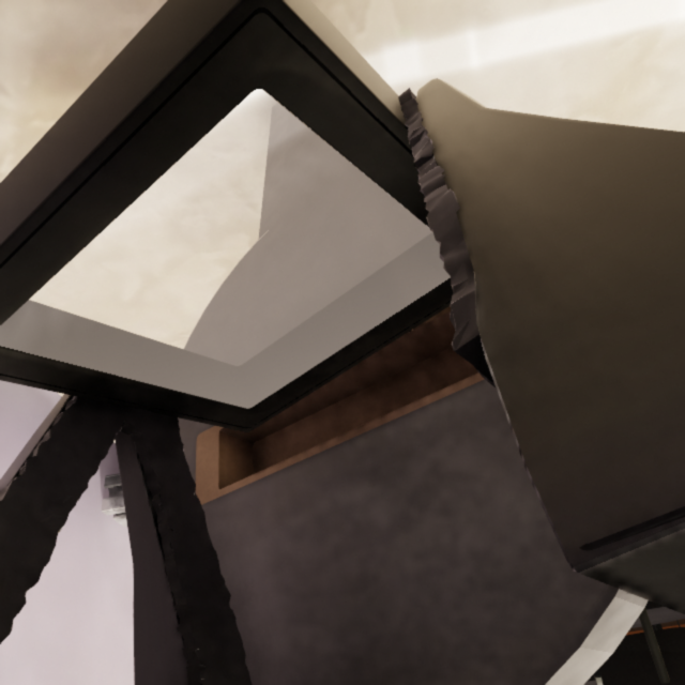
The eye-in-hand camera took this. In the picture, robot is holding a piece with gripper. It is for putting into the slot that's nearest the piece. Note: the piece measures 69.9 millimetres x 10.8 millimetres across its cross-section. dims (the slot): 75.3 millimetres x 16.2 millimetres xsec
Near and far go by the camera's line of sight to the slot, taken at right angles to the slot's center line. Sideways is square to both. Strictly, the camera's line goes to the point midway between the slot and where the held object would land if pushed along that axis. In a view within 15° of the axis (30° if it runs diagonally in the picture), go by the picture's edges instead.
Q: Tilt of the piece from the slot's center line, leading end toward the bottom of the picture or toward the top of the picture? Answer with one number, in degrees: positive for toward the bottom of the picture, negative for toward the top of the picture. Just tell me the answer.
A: -6

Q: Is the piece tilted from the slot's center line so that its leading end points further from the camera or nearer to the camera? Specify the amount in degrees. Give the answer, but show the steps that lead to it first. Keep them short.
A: Leading end at (365, 332)
50 mm back along its center line: (171, 237)
If it were straight, that would be at (165, 196)
The difference has a component of 21.3 px nearer to the camera
At about 3.06 px/mm, that's 21.3 / 3.06 = 7.0 mm
Its back end leans asin(7.0 / 50) = 8° that way, so its leading end points further from the camera
Answer: 8° further

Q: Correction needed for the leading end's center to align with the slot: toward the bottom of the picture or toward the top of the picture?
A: down

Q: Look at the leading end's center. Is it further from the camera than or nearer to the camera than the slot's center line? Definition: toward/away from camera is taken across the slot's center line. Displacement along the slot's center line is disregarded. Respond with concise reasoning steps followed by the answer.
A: Leading end at (365, 332), slot at (336, 402)
Gap along the axis ≈ 11.0 mm
Pushed straight in, it lands at (396, 352)
Its miss has a component of 26.6 px nearer to the camera
Scale that way ≈ 3.35 px/mm
Offset = 26.6 / 3.35 = 7.9 mm
Answer: nearer

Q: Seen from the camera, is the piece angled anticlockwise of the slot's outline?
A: Yes

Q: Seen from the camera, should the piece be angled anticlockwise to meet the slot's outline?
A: No

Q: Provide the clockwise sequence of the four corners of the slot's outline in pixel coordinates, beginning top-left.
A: (219, 429), (477, 296), (496, 364), (218, 490)

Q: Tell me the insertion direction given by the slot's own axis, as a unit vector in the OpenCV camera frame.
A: [0.62, 0.39, 0.68]
